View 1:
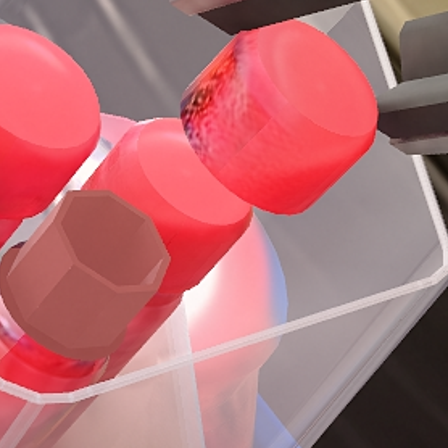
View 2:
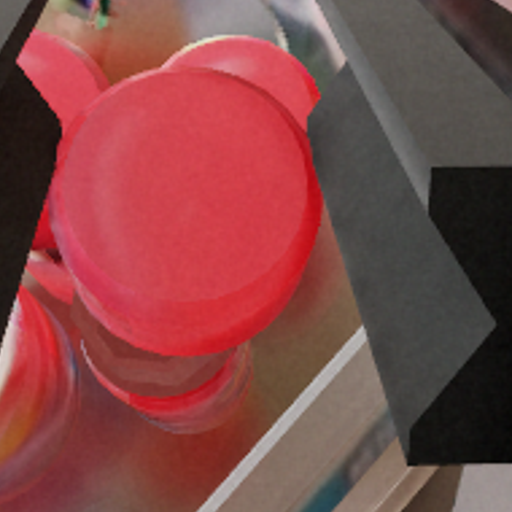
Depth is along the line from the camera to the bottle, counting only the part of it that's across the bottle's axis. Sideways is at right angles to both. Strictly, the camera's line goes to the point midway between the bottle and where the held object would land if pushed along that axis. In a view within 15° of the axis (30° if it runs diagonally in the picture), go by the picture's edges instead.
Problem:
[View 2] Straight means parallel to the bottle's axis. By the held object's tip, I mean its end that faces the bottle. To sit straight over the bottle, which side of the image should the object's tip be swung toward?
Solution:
Right
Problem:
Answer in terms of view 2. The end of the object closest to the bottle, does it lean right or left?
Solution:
It leans left.
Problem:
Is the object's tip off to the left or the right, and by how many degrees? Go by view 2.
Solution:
The left, 4°
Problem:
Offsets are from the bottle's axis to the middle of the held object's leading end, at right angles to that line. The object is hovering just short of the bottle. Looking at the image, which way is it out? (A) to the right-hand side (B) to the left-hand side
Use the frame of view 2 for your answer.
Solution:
A
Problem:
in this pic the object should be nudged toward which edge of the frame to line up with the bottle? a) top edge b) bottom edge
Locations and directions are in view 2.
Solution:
b
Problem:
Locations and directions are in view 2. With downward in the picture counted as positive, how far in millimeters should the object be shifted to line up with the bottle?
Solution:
+1 mm
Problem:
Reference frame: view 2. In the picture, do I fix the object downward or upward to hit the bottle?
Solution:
Fix it downward in the picture.
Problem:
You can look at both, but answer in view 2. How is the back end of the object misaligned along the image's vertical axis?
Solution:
Tilted up
